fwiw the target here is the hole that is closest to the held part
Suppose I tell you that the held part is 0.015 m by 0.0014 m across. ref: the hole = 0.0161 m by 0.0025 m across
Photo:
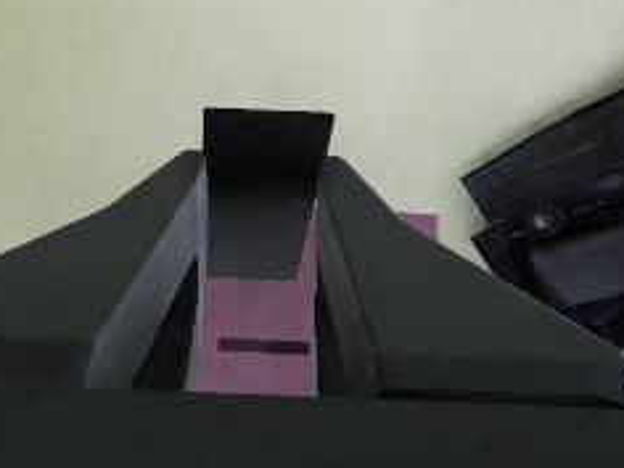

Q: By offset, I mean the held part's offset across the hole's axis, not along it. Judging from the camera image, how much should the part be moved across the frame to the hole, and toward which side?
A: 4 mm toward the right
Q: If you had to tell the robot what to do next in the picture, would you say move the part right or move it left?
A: I'd say move it right.
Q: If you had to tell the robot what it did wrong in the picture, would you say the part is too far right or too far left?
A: I'd say it's too far left.
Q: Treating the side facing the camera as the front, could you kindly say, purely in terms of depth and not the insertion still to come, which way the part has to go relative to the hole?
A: Toward the back
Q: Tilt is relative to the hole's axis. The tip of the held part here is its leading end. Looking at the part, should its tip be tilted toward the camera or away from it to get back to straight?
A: toward
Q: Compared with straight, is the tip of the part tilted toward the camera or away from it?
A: The tip is tilted 8° away from the camera.
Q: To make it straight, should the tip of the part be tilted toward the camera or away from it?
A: The tip should be tilted 8° toward the camera.
